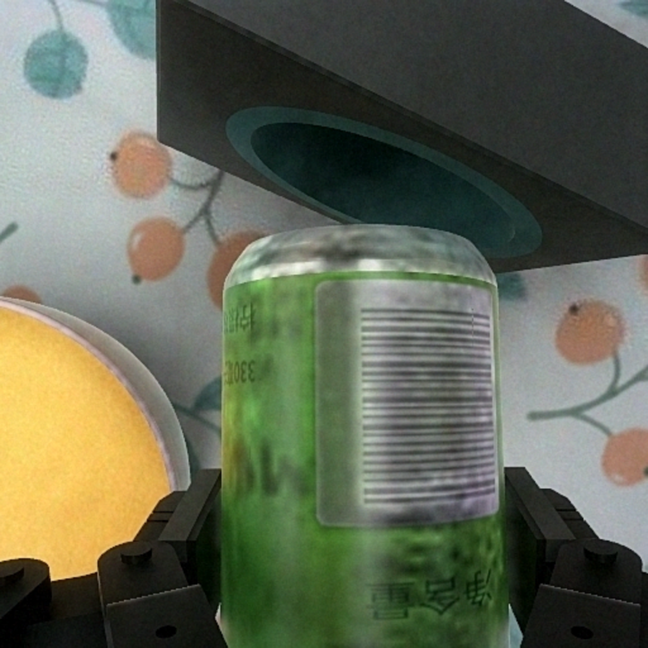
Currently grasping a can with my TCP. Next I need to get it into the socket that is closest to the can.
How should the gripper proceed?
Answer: Swing the can's rear end 21 degrees left, pivoting on its leading end. Shift the can 2.5 mm closer to the camera. Then slide it straight in.
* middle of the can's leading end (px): (358, 252)
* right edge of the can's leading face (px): (474, 252)
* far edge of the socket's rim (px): (367, 223)
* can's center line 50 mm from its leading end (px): (361, 490)
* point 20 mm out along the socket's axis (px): (346, 280)
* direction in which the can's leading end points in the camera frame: [-0.01, -0.99, 0.11]
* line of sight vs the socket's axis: 74 degrees
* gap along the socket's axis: 13.0 mm
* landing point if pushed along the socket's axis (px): (379, 196)
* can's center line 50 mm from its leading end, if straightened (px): (273, 473)
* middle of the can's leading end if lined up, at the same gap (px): (357, 249)
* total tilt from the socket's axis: 21 degrees
